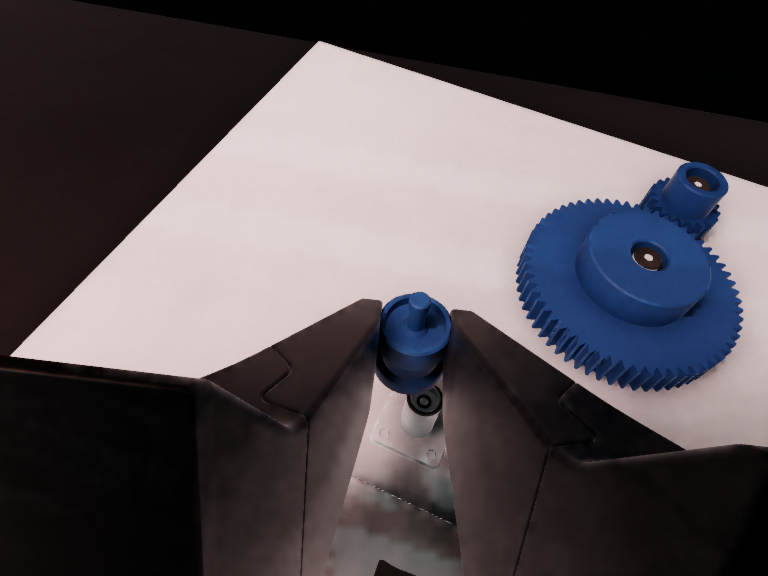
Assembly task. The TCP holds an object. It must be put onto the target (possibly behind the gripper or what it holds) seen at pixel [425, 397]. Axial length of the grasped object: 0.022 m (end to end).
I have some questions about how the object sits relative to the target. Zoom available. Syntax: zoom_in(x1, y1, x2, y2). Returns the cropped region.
zoom_in(300, 250, 480, 430)
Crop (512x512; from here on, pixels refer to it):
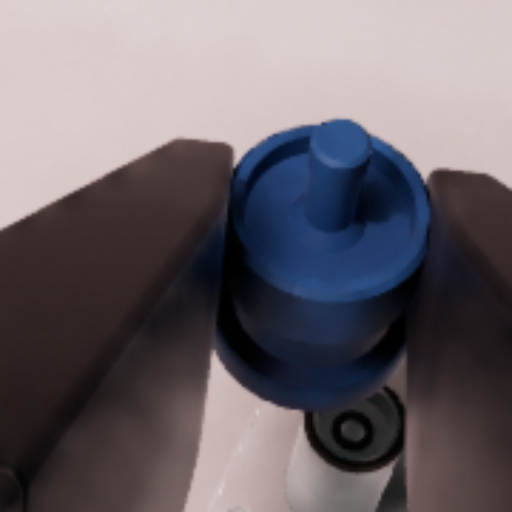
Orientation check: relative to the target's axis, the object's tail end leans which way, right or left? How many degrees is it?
Left, 2°
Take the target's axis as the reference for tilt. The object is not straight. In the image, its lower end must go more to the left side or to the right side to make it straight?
left
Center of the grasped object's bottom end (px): (308, 320)
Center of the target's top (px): (357, 419)
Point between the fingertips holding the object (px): (303, 231)
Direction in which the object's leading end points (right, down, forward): [-0.05, 0.60, 0.80]
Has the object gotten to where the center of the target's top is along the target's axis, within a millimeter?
No
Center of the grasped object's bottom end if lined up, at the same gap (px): (388, 335)
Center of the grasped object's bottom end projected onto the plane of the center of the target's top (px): (286, 406)
